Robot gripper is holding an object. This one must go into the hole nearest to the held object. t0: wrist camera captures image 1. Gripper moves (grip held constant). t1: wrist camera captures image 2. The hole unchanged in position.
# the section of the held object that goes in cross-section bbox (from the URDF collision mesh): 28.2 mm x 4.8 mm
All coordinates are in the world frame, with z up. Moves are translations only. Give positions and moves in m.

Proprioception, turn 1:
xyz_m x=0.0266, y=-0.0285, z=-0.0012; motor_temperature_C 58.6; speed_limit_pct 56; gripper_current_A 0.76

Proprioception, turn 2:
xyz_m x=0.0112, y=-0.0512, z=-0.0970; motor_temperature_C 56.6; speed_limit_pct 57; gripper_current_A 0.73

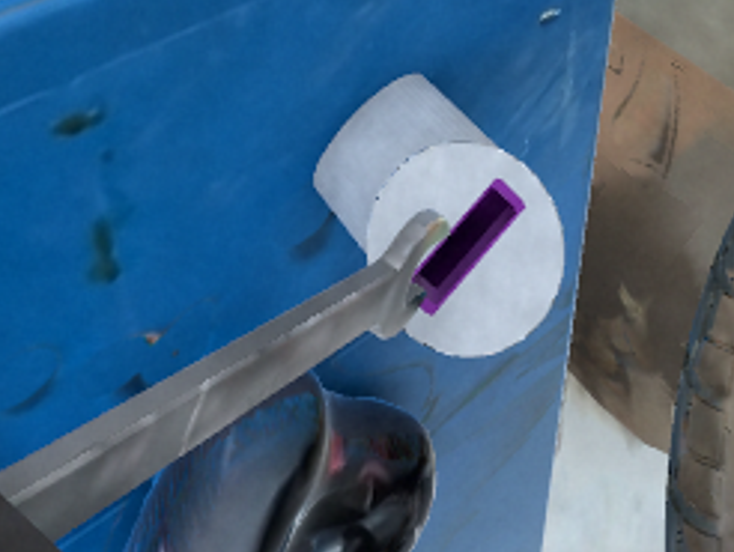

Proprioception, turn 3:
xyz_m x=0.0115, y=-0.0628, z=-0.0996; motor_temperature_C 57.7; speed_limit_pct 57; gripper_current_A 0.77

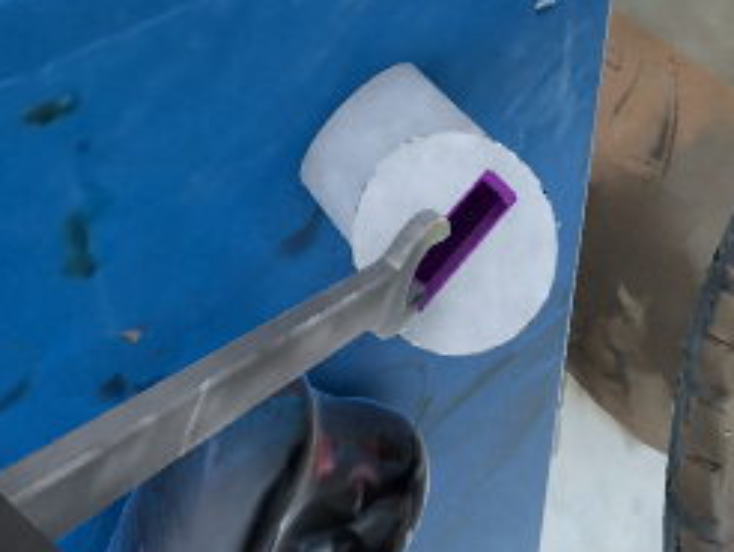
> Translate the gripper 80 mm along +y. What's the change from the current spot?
x=0.0000, y=0.0800, z=0.0000
